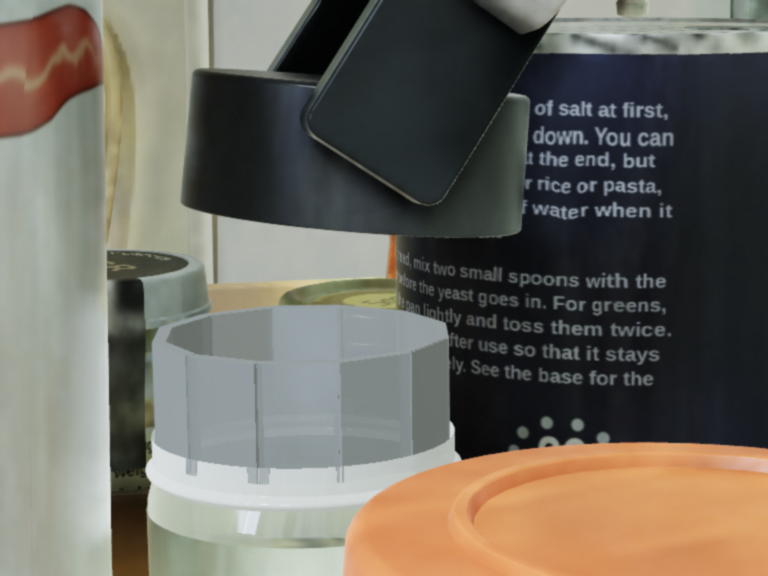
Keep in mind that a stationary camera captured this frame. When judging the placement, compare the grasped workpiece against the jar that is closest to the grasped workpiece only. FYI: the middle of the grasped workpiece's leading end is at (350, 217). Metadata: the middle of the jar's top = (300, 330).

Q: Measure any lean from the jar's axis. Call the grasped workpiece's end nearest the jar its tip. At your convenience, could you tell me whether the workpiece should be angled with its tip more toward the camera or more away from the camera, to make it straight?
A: Away
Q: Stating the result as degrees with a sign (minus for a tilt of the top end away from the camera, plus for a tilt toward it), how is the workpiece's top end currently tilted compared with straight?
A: -2°
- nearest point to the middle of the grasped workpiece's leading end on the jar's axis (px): (299, 220)
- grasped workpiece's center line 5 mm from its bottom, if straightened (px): (350, 183)
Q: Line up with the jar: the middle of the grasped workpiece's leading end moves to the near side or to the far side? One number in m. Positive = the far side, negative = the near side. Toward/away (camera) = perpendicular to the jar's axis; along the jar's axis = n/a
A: -0.003
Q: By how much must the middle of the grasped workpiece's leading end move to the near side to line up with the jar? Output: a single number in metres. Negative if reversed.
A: 0.003
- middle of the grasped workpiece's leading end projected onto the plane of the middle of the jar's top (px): (351, 326)
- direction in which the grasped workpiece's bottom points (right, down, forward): [-0.09, 0.99, 0.13]
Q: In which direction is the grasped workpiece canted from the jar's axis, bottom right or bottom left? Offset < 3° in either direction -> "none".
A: left
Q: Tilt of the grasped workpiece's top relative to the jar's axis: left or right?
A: right
